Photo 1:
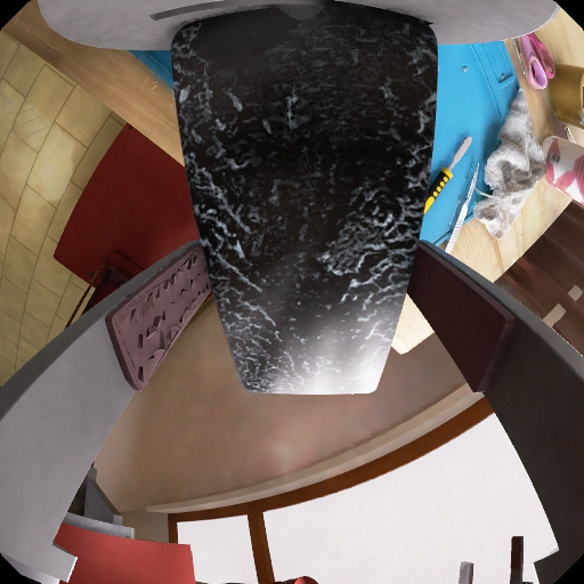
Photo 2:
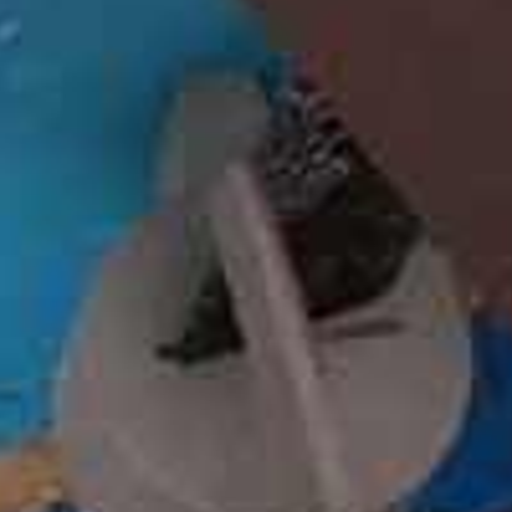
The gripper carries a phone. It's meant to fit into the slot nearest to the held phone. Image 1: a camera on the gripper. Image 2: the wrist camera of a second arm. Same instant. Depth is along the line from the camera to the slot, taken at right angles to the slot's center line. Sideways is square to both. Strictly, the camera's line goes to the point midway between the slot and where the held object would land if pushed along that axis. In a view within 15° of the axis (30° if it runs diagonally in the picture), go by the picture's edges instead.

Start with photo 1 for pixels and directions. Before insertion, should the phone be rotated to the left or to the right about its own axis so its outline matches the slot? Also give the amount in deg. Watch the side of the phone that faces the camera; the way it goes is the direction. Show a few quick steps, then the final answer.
Across its leading end, its midline runs from (182, 25) to (423, 19)
Matched to the slot, that would run from (173, 18) to (411, 24)
So it's rolled about 13° to the left
=> 13 degrees right
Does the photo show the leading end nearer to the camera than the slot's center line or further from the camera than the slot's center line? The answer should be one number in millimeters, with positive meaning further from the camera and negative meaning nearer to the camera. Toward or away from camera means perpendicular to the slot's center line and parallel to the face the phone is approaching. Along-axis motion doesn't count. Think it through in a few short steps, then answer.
Photo 1: leading end at (302, 7), slot at (302, 1)
Photo 2: leading end at (280, 332), slot at (281, 340)
Let g be the gap along the axis, d the offset away from photo 1's camera, and s the offset to the right in photo 1
s ≈ -0.2 mm
In photo 1 it looks 1.8 mm out along the axis: 0.92 g + 0.39 d = 1.8
In photo 2 it looks -1.3 mm across the axis (right is positive): -0.73 d - 0.68 s = -1.3
Solving: g = 1.1 mm, d = 2.0 mm
=> 2.0
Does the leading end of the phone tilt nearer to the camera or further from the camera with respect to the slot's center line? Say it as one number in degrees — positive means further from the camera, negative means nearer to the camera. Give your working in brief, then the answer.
If it were straight, the phone would be seen about 68° from end-on
It's seen about 67° from end-on
Its back end leans 68 - 67 = 1° nearer to the camera, so its leading end points further from the camera
=> 1
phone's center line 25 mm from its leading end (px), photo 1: (305, 88)
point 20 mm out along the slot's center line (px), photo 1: (305, 66)
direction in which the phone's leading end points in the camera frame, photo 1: [-0.04, -0.79, -0.61]
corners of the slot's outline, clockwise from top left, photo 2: (154, 345), (400, 318), (404, 333), (157, 360)
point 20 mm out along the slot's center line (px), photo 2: (301, 299)
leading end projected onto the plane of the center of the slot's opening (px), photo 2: (279, 334)
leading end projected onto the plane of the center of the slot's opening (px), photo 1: (301, 3)
